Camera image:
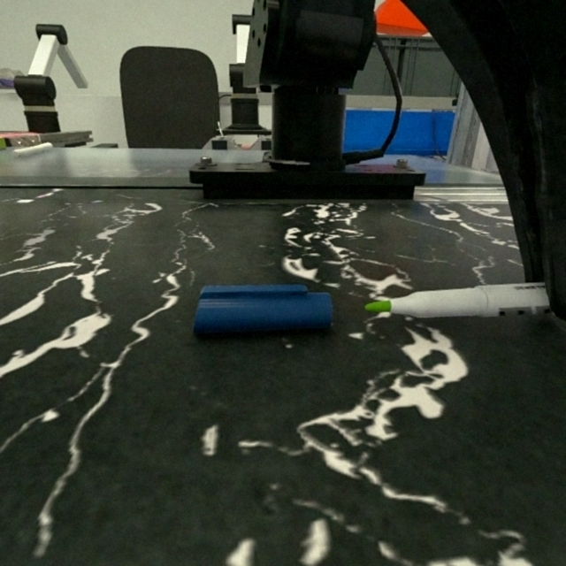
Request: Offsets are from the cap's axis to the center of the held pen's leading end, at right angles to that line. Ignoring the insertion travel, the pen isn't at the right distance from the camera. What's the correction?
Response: Move it farther from the camera.
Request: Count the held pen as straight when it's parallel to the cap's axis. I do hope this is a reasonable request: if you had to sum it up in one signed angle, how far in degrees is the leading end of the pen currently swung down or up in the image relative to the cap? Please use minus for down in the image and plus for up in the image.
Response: -2°
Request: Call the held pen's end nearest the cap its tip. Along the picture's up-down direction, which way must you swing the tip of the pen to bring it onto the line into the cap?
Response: Upward
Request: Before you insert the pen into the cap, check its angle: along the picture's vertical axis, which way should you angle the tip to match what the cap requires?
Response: Up
